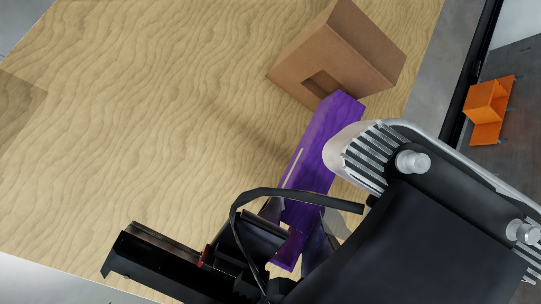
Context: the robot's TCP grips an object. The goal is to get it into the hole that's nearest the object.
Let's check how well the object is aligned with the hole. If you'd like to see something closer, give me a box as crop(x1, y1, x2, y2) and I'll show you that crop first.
crop(210, 30, 450, 270)
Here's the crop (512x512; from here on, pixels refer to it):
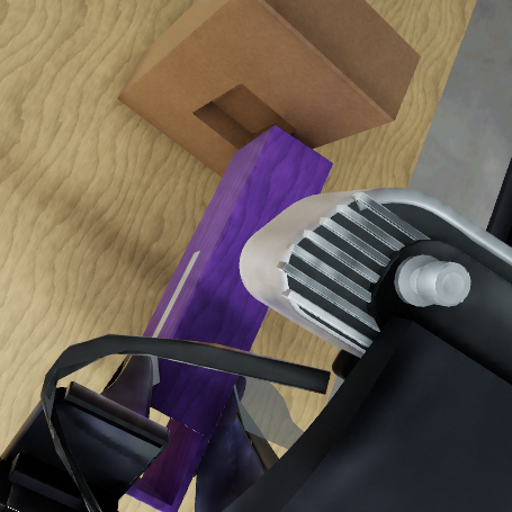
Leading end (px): [281, 157]
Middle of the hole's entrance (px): [242, 121]
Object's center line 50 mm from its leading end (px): [230, 263]
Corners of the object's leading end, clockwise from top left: [234, 152], [275, 123], [335, 163], [286, 186]
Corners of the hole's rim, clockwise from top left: [191, 113], [241, 83], [298, 130], [242, 153]
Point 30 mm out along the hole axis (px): [211, 182]
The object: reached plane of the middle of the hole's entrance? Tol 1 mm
No
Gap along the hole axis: 5 mm
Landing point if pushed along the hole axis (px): [286, 146]
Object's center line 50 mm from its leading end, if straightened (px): [232, 263]
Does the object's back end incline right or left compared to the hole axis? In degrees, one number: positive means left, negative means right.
0
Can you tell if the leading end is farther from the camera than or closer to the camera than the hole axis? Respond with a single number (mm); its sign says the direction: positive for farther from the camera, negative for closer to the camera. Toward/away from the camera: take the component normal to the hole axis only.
+4
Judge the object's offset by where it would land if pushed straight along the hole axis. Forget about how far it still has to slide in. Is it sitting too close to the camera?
No
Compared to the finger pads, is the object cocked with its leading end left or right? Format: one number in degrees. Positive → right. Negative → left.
0
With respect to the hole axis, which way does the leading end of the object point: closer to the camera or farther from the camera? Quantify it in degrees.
Closer, 1°
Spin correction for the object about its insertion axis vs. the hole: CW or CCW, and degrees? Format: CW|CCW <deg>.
CW 9
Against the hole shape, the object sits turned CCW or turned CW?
CCW
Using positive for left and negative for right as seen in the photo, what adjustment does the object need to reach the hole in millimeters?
+21 mm
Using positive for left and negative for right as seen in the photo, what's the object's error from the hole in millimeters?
-21 mm
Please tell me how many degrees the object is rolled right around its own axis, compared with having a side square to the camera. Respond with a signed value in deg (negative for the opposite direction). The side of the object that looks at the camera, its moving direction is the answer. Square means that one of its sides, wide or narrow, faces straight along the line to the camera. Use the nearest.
+20
